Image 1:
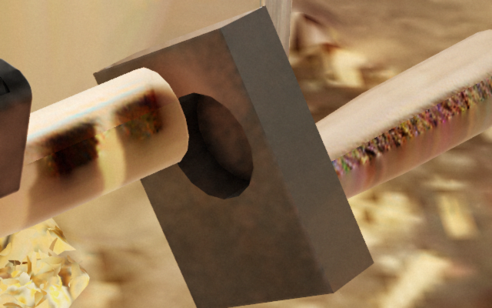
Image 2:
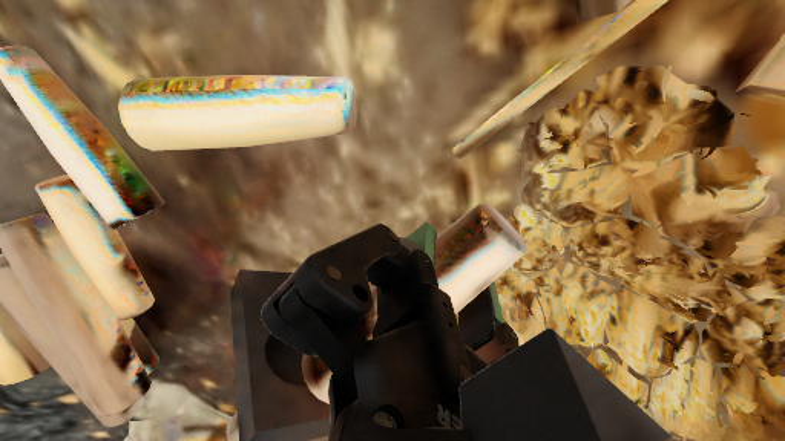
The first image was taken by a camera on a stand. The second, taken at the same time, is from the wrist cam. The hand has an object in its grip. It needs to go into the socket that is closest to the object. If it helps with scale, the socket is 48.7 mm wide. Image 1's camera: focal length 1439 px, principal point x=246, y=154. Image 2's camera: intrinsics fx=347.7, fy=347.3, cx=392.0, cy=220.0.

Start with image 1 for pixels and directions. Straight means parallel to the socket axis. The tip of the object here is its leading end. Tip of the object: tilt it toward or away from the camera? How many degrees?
Away, 12°

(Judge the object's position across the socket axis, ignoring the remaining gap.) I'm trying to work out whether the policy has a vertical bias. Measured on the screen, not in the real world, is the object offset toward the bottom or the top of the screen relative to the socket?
Top

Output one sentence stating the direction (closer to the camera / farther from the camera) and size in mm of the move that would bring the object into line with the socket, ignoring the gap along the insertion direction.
Move it 10 mm closer to the camera.

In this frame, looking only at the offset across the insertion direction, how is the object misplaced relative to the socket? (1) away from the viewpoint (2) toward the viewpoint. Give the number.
1

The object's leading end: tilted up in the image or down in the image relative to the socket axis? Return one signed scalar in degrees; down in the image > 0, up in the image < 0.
5

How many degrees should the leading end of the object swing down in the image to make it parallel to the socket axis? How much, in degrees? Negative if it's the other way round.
-5
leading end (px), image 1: x=160, y=114
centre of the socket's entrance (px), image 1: x=209, y=146
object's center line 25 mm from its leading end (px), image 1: x=111, y=135
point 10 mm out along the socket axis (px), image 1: x=193, y=155
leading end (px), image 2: x=328, y=372
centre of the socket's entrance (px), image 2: x=300, y=351
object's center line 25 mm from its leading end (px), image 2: x=351, y=352
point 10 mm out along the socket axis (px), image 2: x=305, y=343
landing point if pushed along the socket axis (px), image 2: x=324, y=378
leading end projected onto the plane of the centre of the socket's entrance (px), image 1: x=171, y=108

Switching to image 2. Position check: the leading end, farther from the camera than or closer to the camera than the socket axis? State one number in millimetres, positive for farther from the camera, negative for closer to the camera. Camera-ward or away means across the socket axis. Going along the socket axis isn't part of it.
-6

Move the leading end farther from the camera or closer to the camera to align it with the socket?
farther

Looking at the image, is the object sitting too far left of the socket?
No
